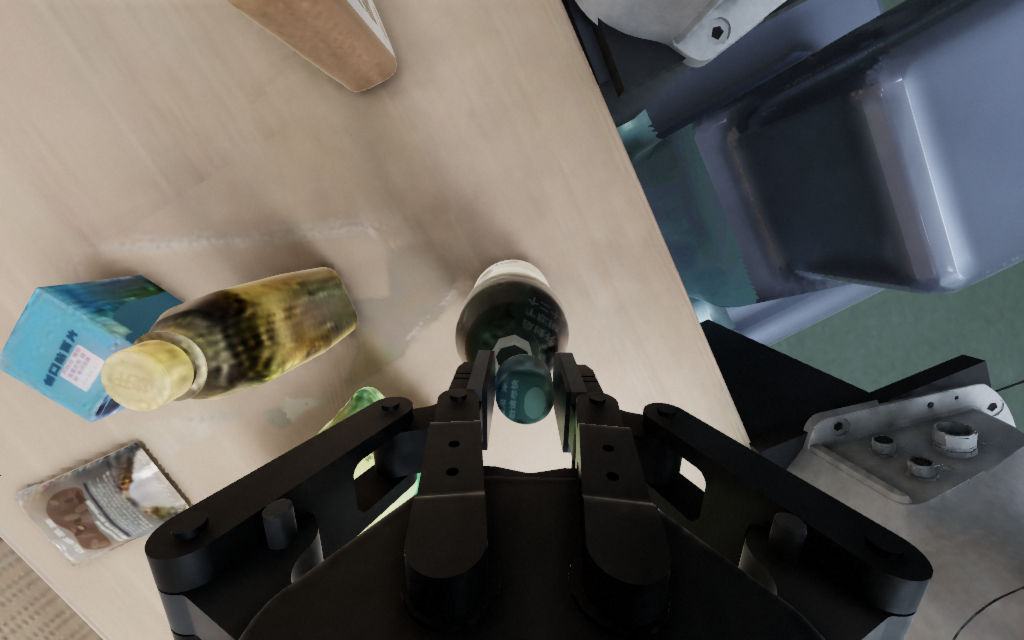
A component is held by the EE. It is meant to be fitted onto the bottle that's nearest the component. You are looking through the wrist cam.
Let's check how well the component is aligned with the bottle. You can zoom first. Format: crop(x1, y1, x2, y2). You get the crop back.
crop(460, 290, 580, 410)
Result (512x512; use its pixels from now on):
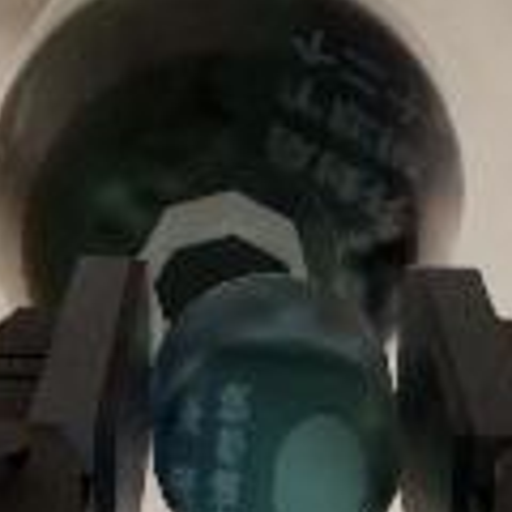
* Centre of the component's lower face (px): [272, 387]
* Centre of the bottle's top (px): [223, 310]
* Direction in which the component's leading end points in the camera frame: [0.00, -0.30, 0.95]
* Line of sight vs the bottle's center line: 20°
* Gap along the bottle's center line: 13.9 mm
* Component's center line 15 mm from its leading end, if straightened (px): [278, 452]
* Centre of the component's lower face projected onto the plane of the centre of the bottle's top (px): [268, 336]

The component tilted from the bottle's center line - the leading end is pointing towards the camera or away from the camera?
Towards

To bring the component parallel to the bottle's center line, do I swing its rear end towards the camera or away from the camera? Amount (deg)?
Towards, 4°

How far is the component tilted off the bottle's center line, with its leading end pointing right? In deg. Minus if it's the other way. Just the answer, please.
0

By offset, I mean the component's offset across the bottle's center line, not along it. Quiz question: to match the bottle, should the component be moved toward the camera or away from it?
Toward it

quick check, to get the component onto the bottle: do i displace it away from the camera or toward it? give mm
toward the camera, 3.2 mm
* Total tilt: 4°
